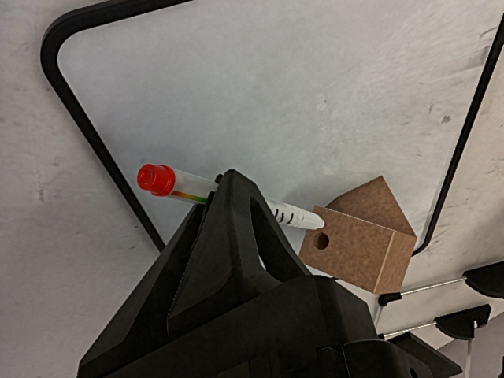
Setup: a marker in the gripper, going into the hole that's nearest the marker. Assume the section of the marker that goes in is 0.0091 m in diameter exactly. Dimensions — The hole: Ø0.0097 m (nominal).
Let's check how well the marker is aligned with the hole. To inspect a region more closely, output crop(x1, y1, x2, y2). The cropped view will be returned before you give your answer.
crop(290, 180, 390, 280)
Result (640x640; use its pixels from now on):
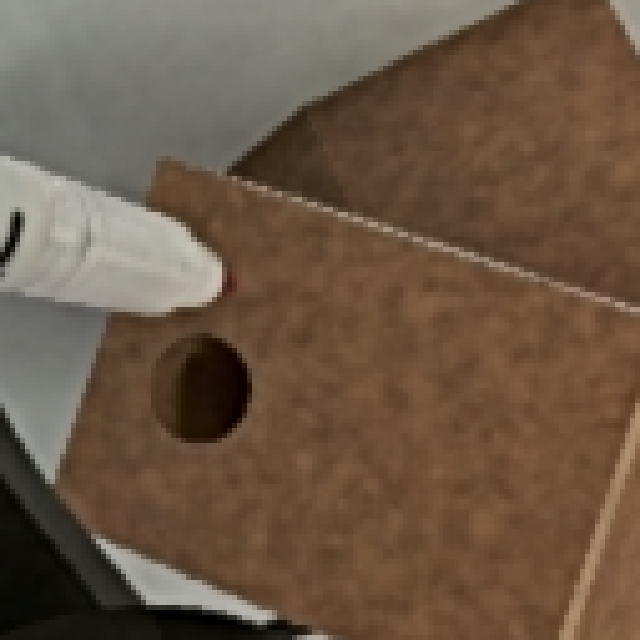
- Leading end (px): (228, 285)
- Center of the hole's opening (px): (200, 389)
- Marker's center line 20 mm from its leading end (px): (122, 257)
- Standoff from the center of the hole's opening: 12.8 mm
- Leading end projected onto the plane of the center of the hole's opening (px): (290, 300)

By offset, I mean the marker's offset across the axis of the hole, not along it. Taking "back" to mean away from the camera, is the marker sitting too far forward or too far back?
too far forward

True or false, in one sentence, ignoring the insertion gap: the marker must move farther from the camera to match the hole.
True, it must move farther from the camera.

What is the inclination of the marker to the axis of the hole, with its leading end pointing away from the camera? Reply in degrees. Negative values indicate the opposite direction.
0.8
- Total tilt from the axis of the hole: 1.0°
